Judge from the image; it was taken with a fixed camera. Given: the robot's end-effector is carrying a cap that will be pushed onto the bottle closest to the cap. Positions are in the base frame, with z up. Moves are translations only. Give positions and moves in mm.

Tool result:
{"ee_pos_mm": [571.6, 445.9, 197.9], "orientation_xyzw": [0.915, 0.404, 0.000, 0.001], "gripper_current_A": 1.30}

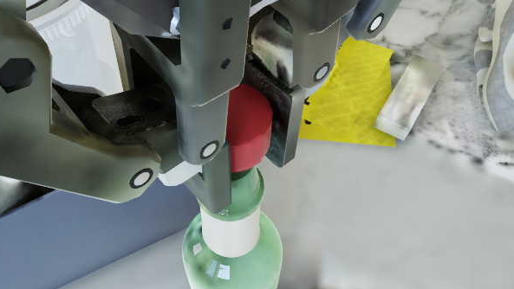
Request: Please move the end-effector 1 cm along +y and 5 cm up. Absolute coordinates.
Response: [571.6, 455.9, 247.9]
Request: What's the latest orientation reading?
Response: [0.915, 0.404, 0.000, 0.001]
